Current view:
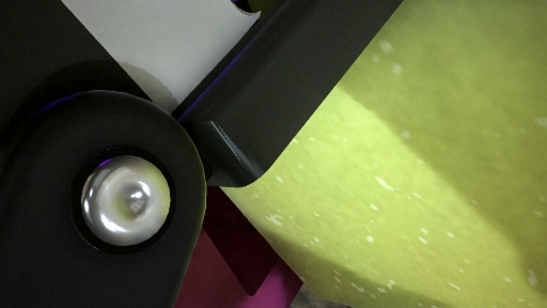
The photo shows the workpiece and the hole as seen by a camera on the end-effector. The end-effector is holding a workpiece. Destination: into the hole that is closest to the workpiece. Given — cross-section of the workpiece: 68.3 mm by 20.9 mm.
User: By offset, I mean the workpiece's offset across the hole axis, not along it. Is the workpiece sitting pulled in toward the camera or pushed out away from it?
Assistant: Pushed out away from the camera, 6.2 mm.
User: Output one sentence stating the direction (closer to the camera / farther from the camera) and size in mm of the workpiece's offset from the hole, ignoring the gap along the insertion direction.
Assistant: The workpiece is 6.2 mm farther from the camera.
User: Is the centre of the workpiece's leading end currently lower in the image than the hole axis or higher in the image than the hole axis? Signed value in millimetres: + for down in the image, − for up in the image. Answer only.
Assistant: 1.8
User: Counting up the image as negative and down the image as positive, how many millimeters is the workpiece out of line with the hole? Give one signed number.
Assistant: +1.8 mm
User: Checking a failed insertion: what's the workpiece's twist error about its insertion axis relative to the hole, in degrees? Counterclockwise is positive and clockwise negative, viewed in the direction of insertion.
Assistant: 4°
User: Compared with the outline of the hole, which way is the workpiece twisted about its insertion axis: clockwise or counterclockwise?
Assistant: It's twisted counterclockwise.
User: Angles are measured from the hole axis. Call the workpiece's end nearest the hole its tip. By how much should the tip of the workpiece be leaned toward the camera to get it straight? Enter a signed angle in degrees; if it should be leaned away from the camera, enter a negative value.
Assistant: 14°
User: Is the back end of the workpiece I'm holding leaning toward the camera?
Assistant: Yes.
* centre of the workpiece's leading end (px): (251, 157)
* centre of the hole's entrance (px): (204, 149)
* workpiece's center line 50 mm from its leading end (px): (454, 150)
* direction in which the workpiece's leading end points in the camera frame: [-0.58, 0.02, 0.81]
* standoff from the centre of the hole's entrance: 7.3 mm
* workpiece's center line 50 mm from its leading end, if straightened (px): (496, 151)
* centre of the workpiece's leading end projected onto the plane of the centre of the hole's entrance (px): (226, 157)
